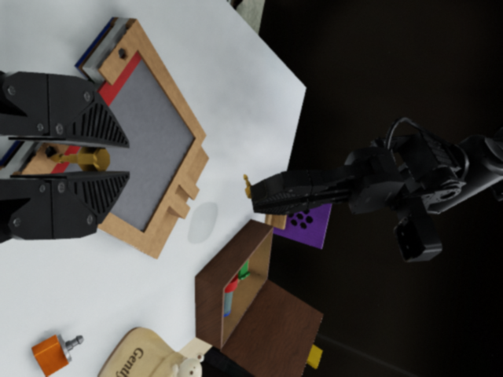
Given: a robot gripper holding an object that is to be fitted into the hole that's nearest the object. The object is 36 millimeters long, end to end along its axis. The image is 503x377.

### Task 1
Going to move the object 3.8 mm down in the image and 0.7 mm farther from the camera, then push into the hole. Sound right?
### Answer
Not yet. That move goes the wrong way. Swing the object's rear end 14 degrees down in the image and 10 degrees closer to the camera, pivoting on its leading end. Move the object 3.8 mm up in the image and 0.7 mm farther from the camera. Then slide it straight in.
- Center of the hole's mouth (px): [52, 152]
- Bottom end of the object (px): [51, 158]
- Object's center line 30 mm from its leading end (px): [94, 159]
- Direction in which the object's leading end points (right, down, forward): [-0.98, -0.03, 0.17]
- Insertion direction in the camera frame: [-0.90, -0.25, 0.36]
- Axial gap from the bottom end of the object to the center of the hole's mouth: 2.4 mm
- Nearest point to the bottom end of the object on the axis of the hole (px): [54, 152]
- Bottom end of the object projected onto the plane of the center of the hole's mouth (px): [48, 157]
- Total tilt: 17 degrees
